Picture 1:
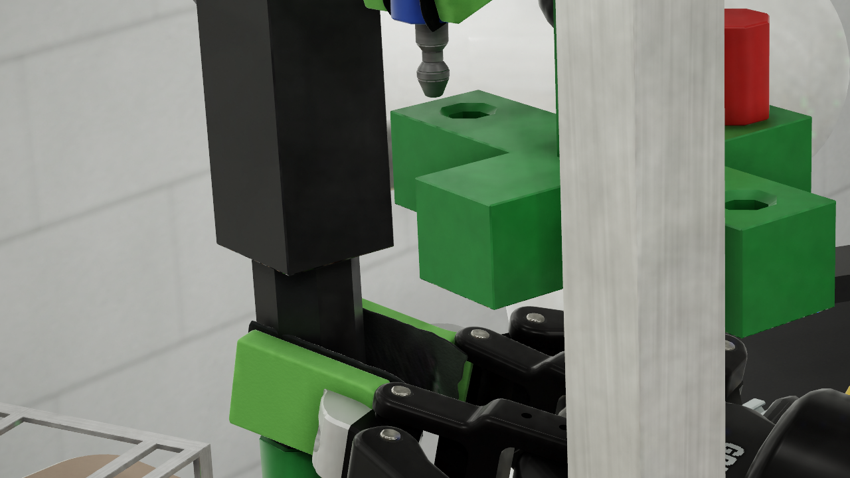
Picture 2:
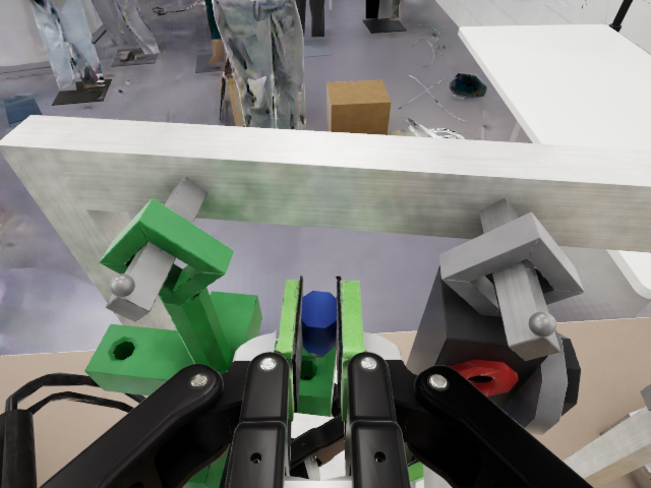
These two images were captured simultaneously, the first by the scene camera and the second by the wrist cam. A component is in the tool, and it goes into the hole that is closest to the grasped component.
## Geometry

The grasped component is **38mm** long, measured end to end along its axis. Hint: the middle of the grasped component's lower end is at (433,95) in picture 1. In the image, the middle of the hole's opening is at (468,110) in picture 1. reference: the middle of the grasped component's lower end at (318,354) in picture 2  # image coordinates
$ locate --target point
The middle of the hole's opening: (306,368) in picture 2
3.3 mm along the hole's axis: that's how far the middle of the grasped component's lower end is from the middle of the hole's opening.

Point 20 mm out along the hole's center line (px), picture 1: (464,18)
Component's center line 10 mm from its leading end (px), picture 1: (432,49)
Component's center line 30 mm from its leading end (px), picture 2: (318,319)
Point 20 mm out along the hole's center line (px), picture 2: (304,345)
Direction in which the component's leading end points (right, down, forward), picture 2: [-0.01, 0.66, 0.75]
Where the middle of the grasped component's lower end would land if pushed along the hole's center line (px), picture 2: (318,358)
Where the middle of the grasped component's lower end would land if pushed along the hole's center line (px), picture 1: (434,111)
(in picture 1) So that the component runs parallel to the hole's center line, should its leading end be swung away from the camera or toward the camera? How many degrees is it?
Away, 2°
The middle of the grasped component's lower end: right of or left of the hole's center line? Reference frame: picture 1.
Left
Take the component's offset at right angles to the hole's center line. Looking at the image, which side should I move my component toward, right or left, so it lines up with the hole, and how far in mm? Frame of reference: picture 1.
Right, 7.1 mm
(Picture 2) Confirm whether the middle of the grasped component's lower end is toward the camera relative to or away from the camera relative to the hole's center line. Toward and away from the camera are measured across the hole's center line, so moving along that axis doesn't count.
Away
